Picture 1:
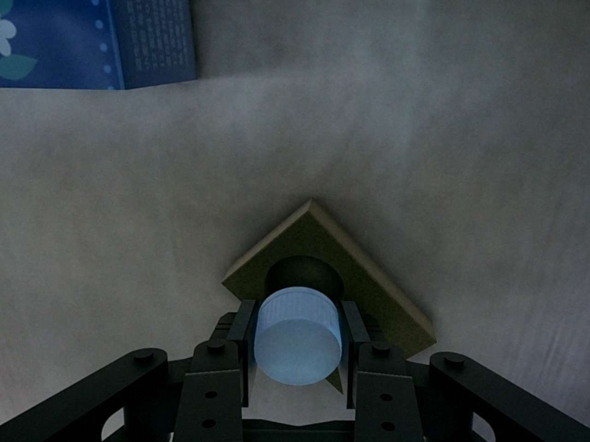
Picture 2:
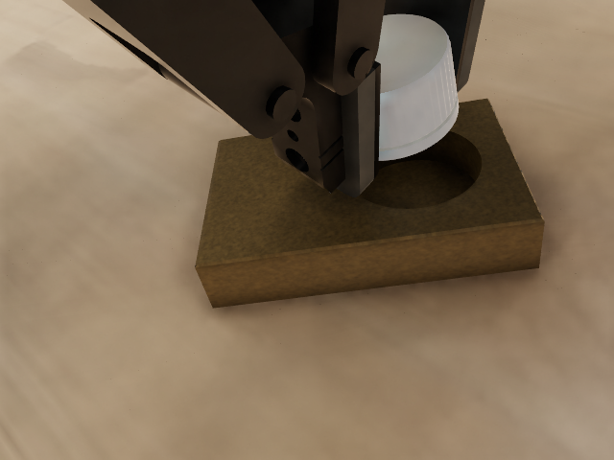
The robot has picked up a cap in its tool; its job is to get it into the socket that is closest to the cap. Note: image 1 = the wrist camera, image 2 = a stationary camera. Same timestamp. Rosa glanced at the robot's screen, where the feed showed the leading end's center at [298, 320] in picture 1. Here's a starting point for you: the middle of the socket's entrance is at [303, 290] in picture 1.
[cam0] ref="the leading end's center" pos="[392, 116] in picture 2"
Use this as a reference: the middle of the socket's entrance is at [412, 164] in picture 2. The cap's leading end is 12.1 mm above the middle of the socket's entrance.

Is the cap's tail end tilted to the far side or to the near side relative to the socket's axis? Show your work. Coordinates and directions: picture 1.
Leading end at [298, 320]
10 mm back along its center line: [297, 338]
If it were straight, that would be at [293, 338]
The difference has a component of 0.6 px to the near side
At about 2.18 px/mm, that's 0.6 / 2.18 = 0.3 mm
Its tail end leans asin(0.3 / 10) = 2° that way, so its leading end points to the far side
Answer: near side

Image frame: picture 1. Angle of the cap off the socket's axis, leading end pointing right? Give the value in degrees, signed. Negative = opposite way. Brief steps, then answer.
Leading end at [298, 320]
10 mm back along its center line: [297, 338]
If it were straight, that would be at [293, 338]
The difference has a component of 4.0 px right
At about 2.82 px/mm, that's 4.0 / 2.82 = 1.4 mm
Its tail end leans asin(1.4 / 10) = 8° that way, so its leading end points left
Answer: -8

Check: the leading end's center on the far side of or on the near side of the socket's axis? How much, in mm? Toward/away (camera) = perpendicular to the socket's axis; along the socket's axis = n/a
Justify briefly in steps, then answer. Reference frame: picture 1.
Picture 1: leading end at [298, 320], socket at [303, 290]
Picture 2: leading end at [392, 116], socket at [412, 164]
Let g be the gap along the axis, d the offset away from picture 1's camera, and s the offset to the right in picture 1
s ≈ 0.6 mm
In picture 1 it looks 11.2 mm out along the axis: 0.57 g + 0.82 d = 11.2
In picture 2 it looks 11.8 mm out along the axis: 0.8 g + 0.46 d - 0.39 s = 11.8
Solving: g = 12.0 mm, d = 5.3 mm
Answer: 5.3 mm to the far side
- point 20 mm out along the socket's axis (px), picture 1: [295, 322]
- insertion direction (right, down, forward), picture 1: [0.16, -0.41, 0.90]
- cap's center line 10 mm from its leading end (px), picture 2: [384, 81]
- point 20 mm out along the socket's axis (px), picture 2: [406, 92]
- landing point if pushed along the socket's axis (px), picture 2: [396, 157]
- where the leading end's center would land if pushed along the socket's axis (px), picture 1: [302, 301]
